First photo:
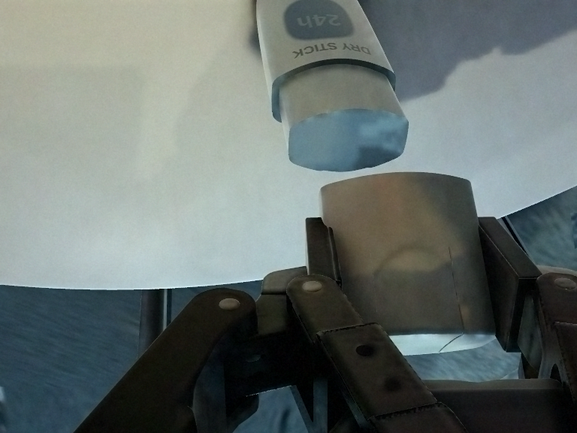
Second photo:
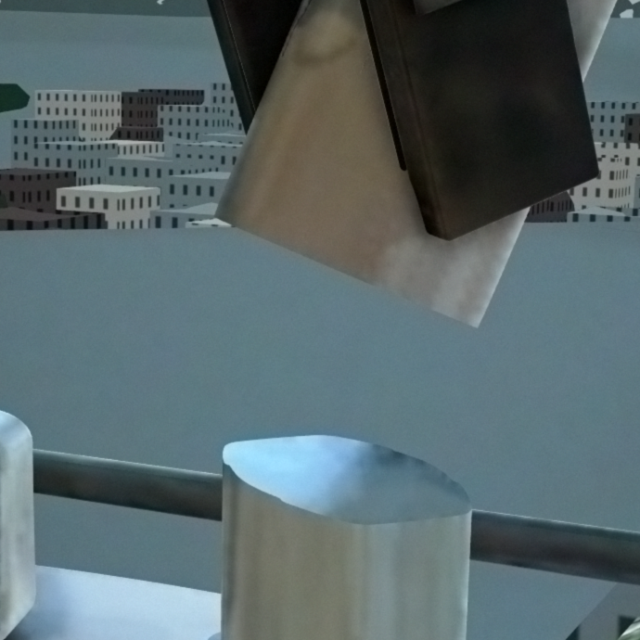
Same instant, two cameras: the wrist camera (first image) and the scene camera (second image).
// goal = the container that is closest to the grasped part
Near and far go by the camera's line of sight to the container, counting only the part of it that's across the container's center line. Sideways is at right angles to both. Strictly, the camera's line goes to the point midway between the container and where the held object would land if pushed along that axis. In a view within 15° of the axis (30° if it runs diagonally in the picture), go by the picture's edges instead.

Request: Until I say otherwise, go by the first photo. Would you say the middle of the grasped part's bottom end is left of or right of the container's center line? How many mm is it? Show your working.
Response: Leading end at (391, 195), container at (348, 141)
Gap along the axis ≈ 23.7 mm
Pushed straight on, it lands at (374, 147)
Its miss has a component of 22.2 px right
Scale that way ≈ 3.07 px/mm
Offset = 22.2 / 3.07 = 7.2 mm
Answer: 7.2 mm right

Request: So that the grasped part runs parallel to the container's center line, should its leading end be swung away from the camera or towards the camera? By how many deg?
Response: 19 deg away

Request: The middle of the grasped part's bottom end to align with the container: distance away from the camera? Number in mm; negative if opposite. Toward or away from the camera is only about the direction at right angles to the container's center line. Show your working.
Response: The first photo: leading end at (391, 195), container at (348, 141)
The second photo: leading end at (337, 271), container at (340, 472)
Let g be the gap along the axis, d the offset away from the first photo's camera, and s the offset to the right in the first photo
s ≈ 7.2 mm
In the first photo it looks 19.4 mm out along the axis: 0.62 g + 0.78 d - 0.02 s = 19.4
In the second photo it looks 25.3 mm out along the axis: 0.97 g + 0.18 d + 0.17 s = 25.3
Solving: g = 23.7 mm, d = 6.2 mm
Answer: -6.2

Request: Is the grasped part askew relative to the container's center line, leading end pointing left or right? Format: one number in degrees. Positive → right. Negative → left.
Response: 12

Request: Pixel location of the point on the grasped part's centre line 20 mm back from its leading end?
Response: (399, 257)

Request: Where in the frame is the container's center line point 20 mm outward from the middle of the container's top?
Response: (361, 181)

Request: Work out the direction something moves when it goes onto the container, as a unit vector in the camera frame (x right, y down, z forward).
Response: [-0.12, -0.69, 0.71]

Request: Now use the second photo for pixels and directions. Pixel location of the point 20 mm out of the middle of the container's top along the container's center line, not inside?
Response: (344, 311)

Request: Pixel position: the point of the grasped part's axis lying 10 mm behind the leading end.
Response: (368, 197)

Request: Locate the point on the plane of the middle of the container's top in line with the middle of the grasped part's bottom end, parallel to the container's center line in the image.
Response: (332, 453)
